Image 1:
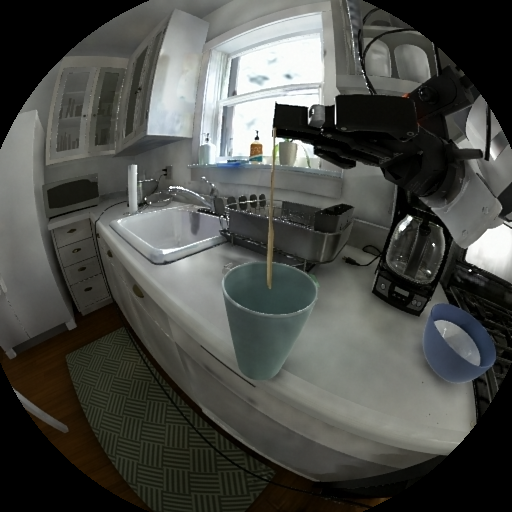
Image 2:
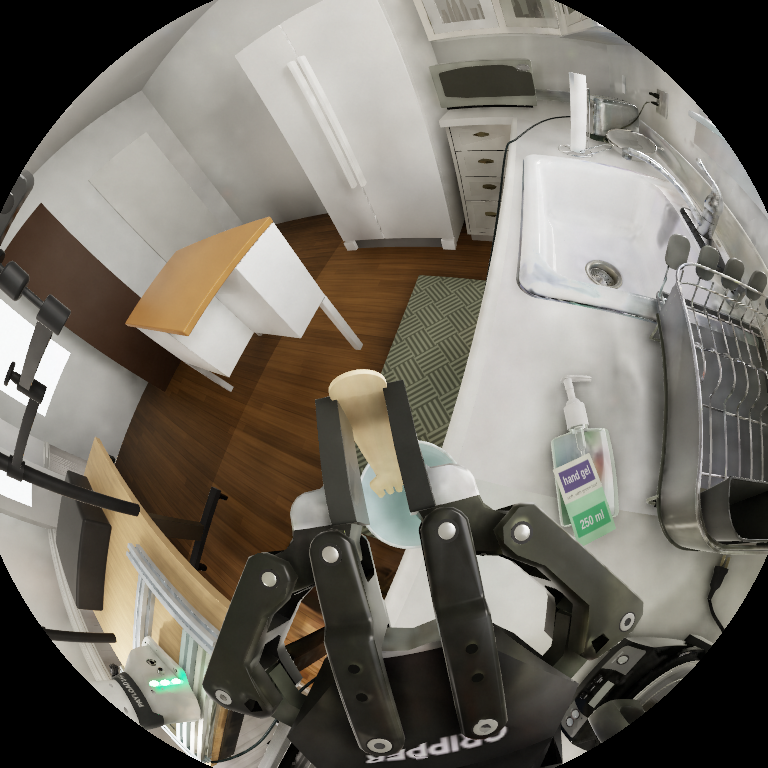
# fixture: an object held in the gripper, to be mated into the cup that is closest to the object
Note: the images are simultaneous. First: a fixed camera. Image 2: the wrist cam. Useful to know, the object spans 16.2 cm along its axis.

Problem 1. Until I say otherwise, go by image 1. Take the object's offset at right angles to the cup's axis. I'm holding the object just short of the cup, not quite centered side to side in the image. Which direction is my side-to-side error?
Leftward.
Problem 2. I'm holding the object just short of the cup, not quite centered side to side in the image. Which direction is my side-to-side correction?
Rightward.
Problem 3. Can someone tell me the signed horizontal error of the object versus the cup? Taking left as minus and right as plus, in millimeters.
-2 mm
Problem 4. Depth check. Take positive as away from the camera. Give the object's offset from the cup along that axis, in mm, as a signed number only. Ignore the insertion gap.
-9
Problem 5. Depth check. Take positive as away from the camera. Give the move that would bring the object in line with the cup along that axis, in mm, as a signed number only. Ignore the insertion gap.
+9
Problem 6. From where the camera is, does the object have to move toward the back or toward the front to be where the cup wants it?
back
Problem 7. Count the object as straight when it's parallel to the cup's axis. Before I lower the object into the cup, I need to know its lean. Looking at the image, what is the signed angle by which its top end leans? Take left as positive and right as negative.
3°
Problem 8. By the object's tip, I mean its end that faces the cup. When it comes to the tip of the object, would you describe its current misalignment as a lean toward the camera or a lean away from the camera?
Toward
